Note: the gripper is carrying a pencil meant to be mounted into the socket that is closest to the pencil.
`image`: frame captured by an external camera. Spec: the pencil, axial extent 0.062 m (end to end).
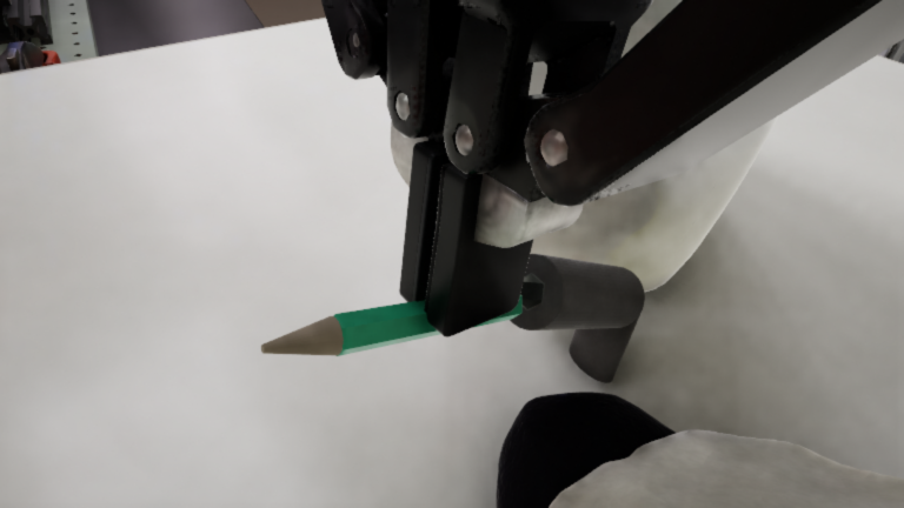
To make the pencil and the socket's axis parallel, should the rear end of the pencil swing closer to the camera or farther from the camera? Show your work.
Leading end at [512, 302]
50 mm back along its center line: [324, 337]
If it were straight, that would be at [351, 296]
The difference has a component of 31.2 px farther from the camera
At about 3.37 px/mm, that's 31.2 / 3.37 = 9.3 mm
Its rear end leans asin(9.3 / 50) = 11° that way, so its leading end points closer to the camera
Answer: closer
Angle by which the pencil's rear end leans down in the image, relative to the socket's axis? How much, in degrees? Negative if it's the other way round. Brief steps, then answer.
Leading end at [512, 302]
50 mm back along its center line: [324, 337]
If it were straight, that would be at [351, 296]
The difference has a component of 44.1 px down in the image
At about 5.43 px/mm, that's 44.1 / 5.43 = 8.1 mm
Its rear end leans asin(8.1 / 50) = 9° that way, so its leading end points up in the image
Answer: 9
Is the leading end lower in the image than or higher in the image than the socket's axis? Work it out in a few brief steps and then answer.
Leading end at [512, 302], socket at [529, 291]
Gap along the axis ≈ 8.1 mm
Pushed straight in, it lands at [530, 303]
Its miss has a component of 11.3 px down in the image
Scale that way ≈ 3.91 px/mm
Offset = 11.3 / 3.91 = 2.9 mm
Answer: lower
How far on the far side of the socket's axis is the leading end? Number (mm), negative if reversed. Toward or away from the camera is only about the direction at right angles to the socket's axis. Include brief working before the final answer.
Leading end at [512, 302], socket at [529, 291]
Gap along the axis ≈ 8.1 mm
Pushed straight in, it lands at [530, 303]
Its miss has a component of 1.7 px closer to the camera
Scale that way ≈ 3.3 px/mm
Offset = 1.7 / 3.3 = 0.5 mm
Answer: -0.5
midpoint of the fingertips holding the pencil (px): [458, 303]
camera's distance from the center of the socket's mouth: 14.8 cm
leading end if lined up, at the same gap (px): [511, 290]
